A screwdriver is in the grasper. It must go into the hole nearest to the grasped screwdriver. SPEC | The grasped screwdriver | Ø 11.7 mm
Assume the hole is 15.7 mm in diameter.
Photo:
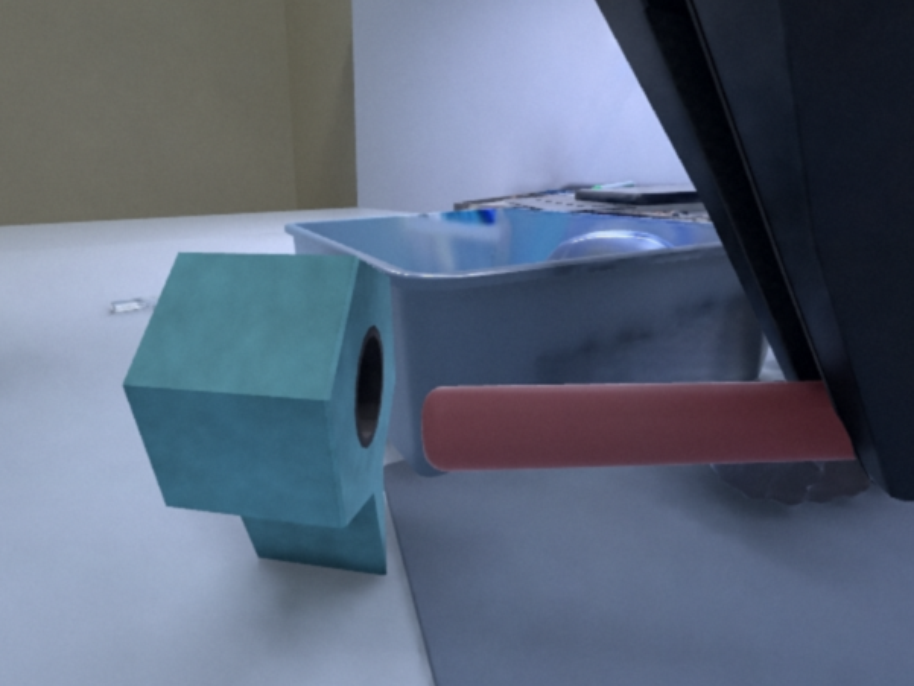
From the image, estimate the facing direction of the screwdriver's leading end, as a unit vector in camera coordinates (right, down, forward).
[-0.98, 0.05, 0.19]

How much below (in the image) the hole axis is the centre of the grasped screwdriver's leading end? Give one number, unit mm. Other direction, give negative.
6

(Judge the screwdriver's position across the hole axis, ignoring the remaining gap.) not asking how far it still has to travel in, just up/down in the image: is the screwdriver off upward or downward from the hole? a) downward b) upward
a

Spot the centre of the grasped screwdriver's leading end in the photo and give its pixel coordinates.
(423, 429)

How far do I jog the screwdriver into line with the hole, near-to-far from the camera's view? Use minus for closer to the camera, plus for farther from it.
+5 mm

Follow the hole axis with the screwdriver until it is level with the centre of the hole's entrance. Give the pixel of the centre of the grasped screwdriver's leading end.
(360, 423)

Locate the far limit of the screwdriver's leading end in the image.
(428, 428)

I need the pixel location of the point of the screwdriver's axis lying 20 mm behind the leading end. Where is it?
(572, 426)

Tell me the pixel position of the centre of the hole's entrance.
(370, 386)
